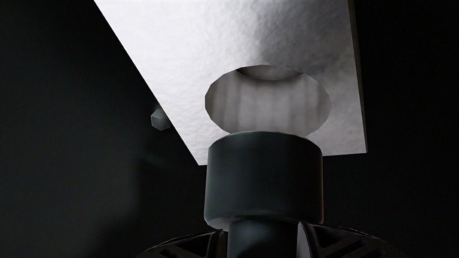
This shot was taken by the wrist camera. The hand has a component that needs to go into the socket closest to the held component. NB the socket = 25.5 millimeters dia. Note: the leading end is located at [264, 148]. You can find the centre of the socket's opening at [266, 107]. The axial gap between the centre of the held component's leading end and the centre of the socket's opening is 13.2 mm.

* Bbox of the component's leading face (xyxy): [208, 127, 322, 165]
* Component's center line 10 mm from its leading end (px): [263, 203]
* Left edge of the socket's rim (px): [204, 104]
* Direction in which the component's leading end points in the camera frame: [0.05, -0.93, 0.36]
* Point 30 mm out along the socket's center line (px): [258, 247]
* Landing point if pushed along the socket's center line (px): [268, 92]
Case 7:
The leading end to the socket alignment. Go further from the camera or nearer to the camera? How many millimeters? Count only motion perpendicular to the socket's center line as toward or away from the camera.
5.0 mm further
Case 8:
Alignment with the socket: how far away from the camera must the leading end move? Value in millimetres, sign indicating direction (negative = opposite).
5.0
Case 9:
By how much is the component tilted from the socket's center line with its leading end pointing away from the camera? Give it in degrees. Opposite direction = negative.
-14.0
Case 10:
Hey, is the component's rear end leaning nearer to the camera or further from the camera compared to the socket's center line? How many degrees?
14.0 degrees further
